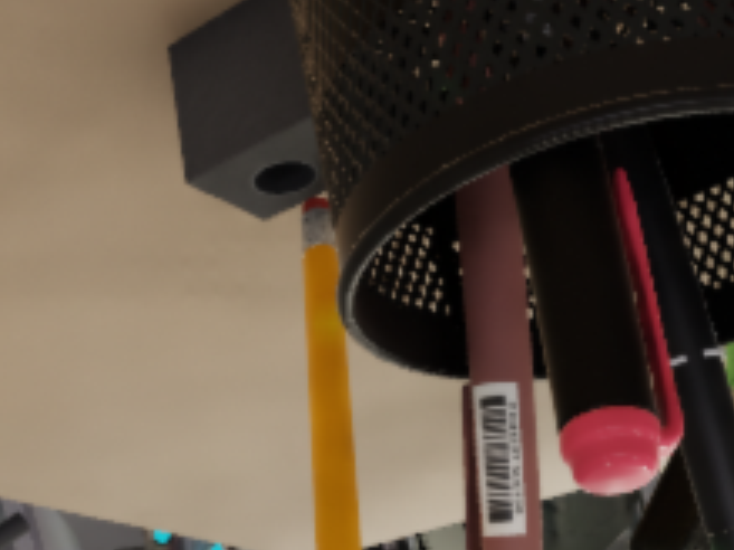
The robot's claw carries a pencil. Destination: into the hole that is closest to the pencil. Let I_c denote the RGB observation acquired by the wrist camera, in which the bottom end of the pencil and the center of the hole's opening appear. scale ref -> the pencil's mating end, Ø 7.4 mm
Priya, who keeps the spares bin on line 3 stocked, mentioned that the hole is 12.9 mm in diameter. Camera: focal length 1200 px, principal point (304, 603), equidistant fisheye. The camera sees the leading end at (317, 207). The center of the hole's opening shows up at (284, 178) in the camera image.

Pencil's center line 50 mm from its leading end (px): (328, 374)
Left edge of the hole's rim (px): (253, 183)
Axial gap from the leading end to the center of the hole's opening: 3 mm
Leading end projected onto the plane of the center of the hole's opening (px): (315, 194)
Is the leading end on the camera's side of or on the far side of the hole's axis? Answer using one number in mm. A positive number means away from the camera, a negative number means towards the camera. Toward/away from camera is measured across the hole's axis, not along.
9
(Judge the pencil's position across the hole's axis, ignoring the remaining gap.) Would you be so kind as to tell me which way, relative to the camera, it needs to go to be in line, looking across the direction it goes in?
Toward the camera
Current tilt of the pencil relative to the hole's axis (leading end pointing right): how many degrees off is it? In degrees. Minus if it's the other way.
4
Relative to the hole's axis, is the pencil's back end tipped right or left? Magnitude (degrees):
Left, 4°
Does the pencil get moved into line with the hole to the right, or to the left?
left
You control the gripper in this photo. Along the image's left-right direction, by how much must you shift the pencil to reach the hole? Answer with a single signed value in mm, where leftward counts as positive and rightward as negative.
+6 mm
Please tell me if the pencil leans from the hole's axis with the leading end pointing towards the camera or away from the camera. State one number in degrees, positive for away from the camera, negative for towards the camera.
24
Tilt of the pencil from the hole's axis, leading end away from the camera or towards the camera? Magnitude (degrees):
Away, 24°
